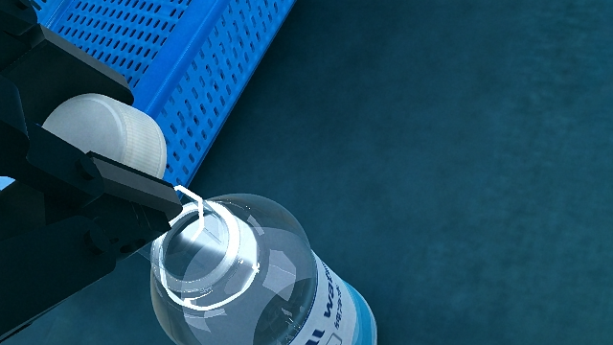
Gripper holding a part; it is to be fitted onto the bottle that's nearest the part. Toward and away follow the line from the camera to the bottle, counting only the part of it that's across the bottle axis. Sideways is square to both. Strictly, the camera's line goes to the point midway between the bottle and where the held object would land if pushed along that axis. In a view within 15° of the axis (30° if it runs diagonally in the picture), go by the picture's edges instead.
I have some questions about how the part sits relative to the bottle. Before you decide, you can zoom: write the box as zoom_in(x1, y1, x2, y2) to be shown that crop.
zoom_in(0, 50, 240, 290)
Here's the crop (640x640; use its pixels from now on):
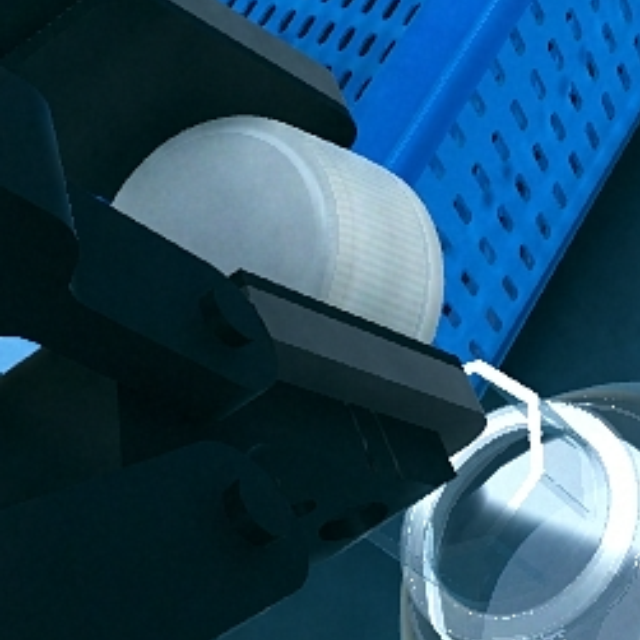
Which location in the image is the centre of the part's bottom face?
(315, 304)
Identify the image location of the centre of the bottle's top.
(446, 462)
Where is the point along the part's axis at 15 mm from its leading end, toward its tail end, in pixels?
(218, 264)
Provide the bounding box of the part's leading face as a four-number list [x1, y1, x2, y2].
[190, 159, 446, 454]
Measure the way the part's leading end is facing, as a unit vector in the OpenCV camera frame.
[0.36, 0.23, 0.90]
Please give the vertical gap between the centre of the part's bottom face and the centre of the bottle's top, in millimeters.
28.4 mm
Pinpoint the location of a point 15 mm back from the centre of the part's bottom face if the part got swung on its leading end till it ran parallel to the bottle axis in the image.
(227, 230)
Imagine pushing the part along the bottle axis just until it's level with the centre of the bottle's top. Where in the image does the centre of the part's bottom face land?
(452, 419)
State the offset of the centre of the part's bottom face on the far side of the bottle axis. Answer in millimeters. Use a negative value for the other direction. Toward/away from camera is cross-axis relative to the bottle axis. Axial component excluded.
3.4
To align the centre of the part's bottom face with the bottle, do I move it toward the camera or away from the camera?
Toward
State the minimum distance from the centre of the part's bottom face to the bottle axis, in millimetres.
5.4 mm
